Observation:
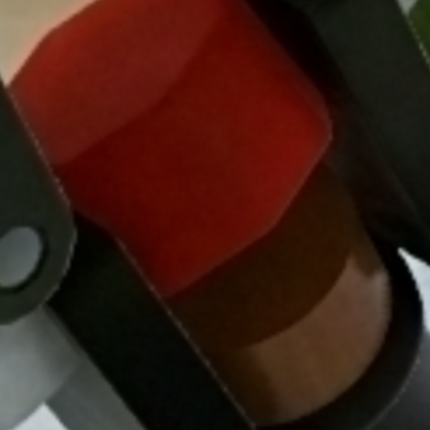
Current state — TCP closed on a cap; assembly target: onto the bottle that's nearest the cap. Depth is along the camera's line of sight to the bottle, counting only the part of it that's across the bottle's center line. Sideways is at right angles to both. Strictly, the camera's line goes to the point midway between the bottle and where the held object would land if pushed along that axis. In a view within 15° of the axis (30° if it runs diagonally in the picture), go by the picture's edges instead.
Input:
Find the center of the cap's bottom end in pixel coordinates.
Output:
(204, 190)

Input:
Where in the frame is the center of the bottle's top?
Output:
(233, 246)

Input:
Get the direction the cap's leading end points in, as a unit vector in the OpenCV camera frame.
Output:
[0.53, 0.67, 0.52]

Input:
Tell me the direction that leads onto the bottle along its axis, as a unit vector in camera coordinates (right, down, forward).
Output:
[0.24, 0.56, 0.79]

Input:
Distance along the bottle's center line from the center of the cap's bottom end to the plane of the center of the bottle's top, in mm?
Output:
8.2 mm

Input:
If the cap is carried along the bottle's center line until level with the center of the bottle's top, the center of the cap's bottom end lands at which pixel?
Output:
(237, 248)

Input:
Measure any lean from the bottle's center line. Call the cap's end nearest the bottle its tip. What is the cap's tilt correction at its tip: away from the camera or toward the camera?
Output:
The tip needs 21.7° away from the camera.

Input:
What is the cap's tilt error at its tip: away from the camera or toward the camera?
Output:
The tip is off by 21.7° toward the camera.

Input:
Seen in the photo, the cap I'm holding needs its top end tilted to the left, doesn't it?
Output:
No

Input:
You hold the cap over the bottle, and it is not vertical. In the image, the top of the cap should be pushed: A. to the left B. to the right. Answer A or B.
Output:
B
